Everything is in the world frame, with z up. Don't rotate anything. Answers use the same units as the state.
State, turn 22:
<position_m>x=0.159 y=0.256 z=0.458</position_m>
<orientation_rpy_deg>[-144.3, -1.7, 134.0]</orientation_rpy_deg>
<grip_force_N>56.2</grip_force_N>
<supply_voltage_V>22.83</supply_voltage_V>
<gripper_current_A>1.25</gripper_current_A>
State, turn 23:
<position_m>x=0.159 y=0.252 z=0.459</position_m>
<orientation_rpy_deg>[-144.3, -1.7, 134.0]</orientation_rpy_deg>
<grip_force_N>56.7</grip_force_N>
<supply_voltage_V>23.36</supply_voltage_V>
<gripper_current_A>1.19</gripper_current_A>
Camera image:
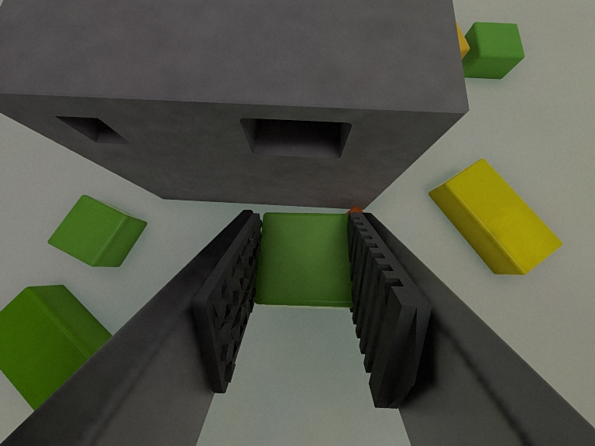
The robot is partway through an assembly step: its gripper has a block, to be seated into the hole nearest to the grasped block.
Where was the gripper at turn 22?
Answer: x=0.159 y=0.256 z=0.458
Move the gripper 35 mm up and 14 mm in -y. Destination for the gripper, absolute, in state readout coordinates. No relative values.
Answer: x=0.159 y=0.238 z=0.494
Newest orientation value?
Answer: [-144.3, -1.7, 134.0]
